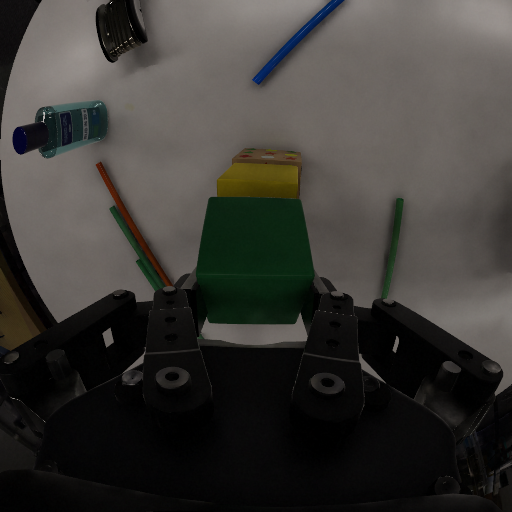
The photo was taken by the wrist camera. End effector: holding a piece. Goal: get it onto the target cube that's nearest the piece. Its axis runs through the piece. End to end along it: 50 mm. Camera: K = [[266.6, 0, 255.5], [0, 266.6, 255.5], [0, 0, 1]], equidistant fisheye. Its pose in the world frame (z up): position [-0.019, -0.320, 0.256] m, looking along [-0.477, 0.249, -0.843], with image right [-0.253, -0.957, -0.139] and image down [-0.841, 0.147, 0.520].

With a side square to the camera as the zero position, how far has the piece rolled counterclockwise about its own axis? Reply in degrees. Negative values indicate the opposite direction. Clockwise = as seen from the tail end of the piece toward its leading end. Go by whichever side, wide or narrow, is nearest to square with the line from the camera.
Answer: -2
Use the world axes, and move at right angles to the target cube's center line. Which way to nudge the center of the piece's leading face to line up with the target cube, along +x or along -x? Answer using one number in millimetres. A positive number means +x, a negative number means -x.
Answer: +0.3
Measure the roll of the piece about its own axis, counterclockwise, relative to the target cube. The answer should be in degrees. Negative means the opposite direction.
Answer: -3
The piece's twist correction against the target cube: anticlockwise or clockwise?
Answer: The twist correction is anticlockwise.
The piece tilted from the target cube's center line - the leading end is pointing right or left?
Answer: Left
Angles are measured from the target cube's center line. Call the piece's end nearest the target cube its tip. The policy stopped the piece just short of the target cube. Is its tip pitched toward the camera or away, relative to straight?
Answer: Its tip is pitched toward the camera.
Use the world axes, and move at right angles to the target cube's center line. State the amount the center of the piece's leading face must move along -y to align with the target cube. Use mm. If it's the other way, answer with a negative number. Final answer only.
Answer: -0.8
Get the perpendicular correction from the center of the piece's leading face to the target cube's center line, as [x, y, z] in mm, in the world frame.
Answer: [0.3, 0.8, 0.0]
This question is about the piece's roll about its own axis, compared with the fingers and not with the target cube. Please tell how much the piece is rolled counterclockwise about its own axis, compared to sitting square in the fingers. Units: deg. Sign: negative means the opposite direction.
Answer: -2
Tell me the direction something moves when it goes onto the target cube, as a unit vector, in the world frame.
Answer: [0.00, 0.00, -1.00]
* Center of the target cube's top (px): (255, 218)
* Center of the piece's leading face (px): (253, 227)
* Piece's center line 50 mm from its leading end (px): (254, 304)
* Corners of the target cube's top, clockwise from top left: (215, 178), (298, 183), (291, 256), (219, 249)
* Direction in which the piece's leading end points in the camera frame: [-0.01, -0.79, 0.62]
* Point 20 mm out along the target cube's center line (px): (250, 232)
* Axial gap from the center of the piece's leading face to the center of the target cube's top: 13.0 mm
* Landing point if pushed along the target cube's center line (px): (256, 219)
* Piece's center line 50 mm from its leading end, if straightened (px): (236, 278)
